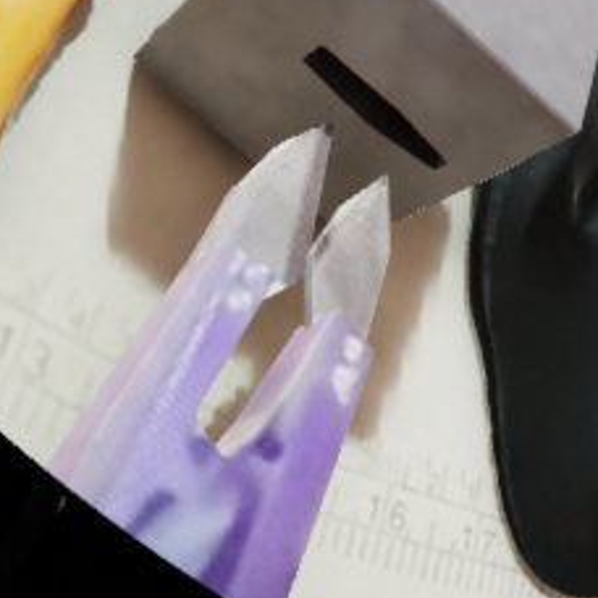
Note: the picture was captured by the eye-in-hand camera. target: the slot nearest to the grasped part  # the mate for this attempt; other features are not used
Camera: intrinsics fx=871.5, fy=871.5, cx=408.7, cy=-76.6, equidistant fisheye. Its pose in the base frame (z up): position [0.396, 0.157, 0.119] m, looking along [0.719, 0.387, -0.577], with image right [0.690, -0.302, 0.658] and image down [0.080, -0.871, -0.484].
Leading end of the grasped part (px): [358, 149]
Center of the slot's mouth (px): [376, 112]
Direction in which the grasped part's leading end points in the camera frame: [0.21, -0.30, 0.93]
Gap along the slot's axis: 9.0 mm
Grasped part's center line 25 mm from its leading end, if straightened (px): [295, 271]
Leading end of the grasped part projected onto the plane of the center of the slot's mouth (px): [377, 111]
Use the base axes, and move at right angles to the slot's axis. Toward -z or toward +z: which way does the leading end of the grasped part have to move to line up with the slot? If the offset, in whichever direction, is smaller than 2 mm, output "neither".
neither
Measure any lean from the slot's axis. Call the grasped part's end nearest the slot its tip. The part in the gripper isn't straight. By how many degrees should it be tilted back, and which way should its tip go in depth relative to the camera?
16°, tip toward the camera
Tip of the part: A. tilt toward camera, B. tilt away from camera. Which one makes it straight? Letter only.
A
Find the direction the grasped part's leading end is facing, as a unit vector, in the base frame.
[0.79, 0.56, -0.25]
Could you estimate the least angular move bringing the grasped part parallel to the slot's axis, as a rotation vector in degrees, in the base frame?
[10, -11, 7]
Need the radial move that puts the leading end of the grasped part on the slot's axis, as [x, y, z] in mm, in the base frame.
[0.1, -0.1, -0.3]
